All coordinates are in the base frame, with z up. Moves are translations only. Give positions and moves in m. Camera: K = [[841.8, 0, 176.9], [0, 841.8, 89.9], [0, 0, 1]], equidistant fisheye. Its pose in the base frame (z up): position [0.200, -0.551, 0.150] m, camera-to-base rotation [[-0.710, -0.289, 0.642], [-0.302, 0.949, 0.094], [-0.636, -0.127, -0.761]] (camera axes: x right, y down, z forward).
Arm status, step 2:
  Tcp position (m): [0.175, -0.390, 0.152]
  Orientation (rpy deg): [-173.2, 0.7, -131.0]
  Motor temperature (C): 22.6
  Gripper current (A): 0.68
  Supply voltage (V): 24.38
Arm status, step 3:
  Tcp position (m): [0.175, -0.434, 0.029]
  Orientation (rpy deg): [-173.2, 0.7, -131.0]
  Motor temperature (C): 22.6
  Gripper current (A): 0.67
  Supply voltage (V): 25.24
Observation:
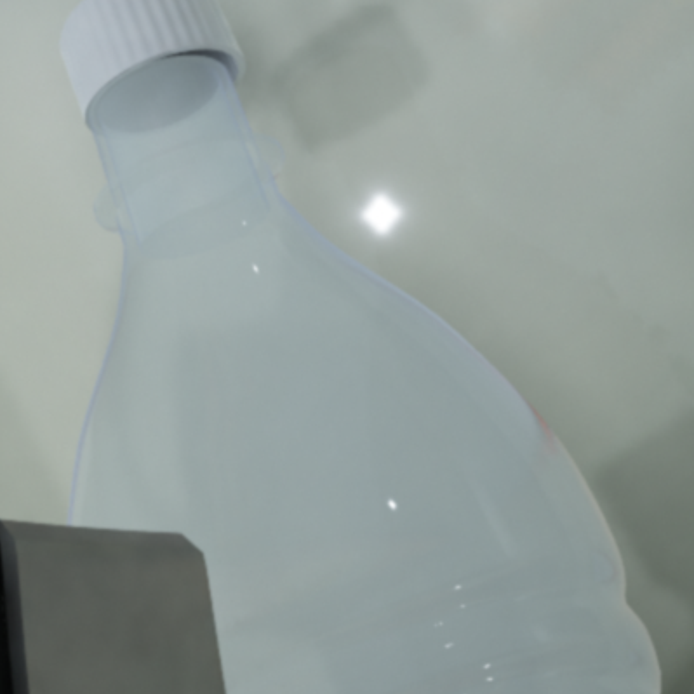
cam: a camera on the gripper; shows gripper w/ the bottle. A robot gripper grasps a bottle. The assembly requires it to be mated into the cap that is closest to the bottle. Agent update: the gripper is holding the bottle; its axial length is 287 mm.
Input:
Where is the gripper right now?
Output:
[0.175, -0.434, 0.029]
